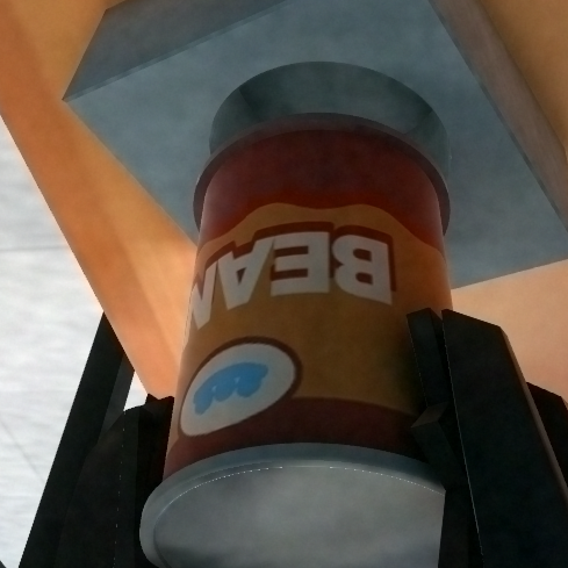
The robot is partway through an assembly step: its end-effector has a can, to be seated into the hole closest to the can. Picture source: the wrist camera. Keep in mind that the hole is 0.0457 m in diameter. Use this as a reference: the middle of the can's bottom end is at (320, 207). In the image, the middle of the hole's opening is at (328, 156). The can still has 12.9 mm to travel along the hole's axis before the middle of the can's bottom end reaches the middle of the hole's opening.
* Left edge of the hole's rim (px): (209, 142)
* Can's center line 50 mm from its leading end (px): (319, 491)
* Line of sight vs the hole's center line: 44°
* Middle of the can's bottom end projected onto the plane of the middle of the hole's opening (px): (326, 156)
